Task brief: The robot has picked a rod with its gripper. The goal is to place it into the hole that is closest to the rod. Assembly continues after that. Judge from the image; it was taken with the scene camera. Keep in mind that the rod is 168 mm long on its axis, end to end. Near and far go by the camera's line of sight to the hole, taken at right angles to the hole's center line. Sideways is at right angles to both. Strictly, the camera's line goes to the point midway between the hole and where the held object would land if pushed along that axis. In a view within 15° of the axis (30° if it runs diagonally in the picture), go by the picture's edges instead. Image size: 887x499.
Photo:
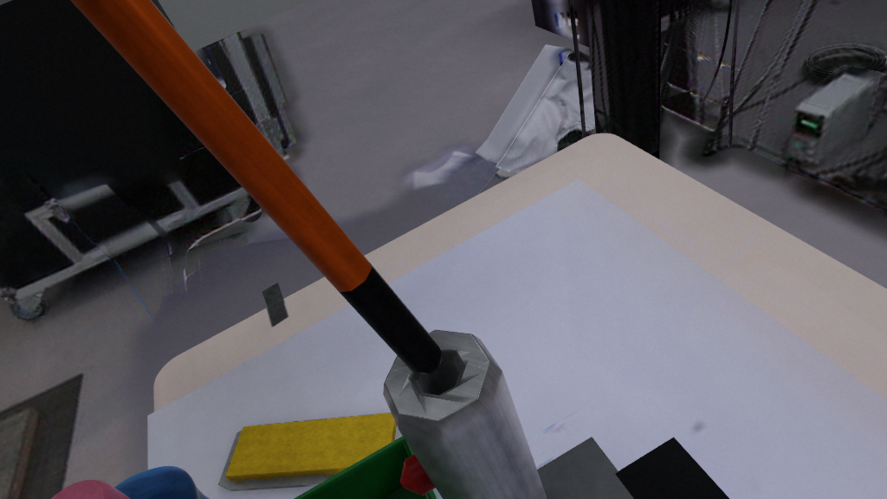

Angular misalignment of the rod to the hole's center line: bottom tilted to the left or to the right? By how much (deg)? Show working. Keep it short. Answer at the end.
Bottom at (432, 365)
50 mm back along its center line: (269, 180)
If it were straight, that would be at (333, 163)
The difference has a component of 66.6 px to the left
At about 6.85 px/mm, that's 66.6 / 6.85 = 9.7 mm
Its tail end leans asin(9.7 / 50) = 11° that way, so its bottom points to the right
Final answer: Right, 11 degrees

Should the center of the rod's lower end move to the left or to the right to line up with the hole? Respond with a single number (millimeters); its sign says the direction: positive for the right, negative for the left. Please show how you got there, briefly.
Bottom at (432, 365), hole at (436, 371)
Gap along the axis ≈ 2.4 mm
Pushed straight in, it lands at (435, 372)
Its miss has a component of 1.2 px to the left
Scale that way ≈ 4.91 px/mm
Offset = 1.2 / 4.91 = 0.2 mm
Final answer: 0.2

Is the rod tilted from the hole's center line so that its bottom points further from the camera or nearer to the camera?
Nearer

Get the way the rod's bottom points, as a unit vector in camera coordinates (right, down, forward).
[0.48, 0.68, 0.55]
